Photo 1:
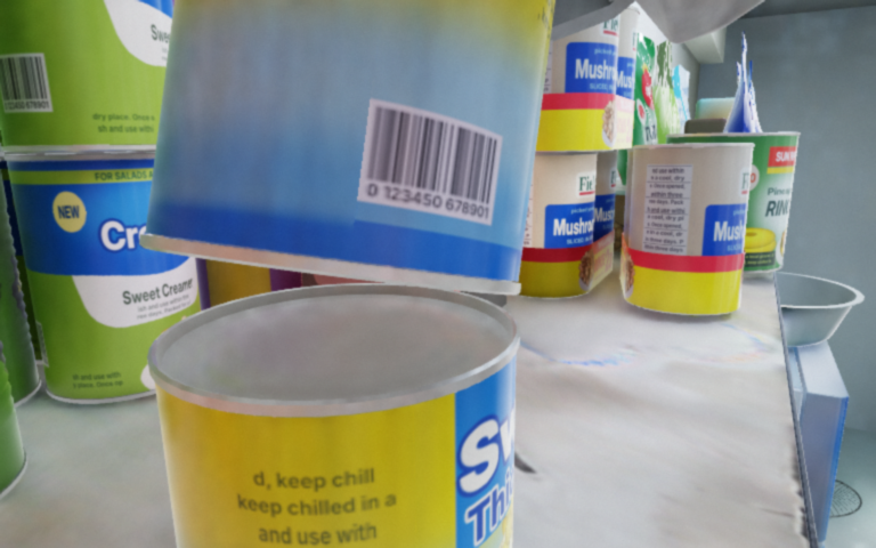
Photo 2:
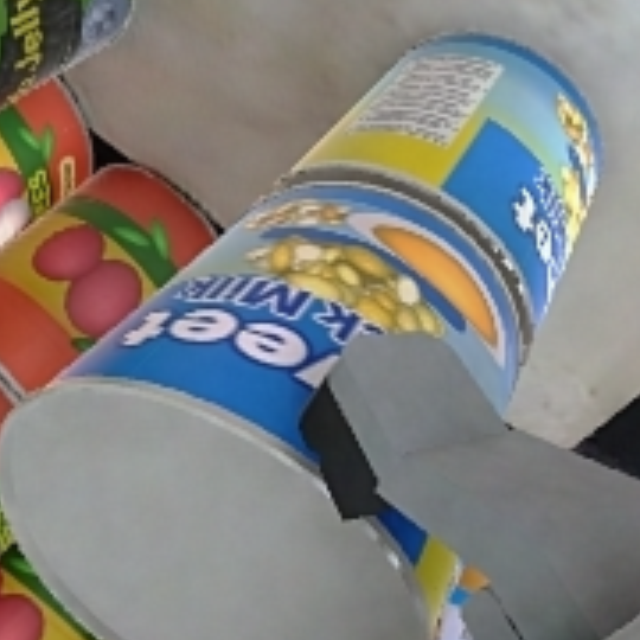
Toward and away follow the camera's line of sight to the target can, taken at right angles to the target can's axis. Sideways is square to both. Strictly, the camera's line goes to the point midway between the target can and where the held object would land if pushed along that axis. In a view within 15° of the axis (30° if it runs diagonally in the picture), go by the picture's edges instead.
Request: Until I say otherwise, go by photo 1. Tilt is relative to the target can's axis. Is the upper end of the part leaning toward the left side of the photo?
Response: No

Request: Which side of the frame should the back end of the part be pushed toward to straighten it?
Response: Left

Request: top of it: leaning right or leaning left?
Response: right

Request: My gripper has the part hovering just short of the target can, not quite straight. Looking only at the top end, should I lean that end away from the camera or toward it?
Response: Toward the camera.
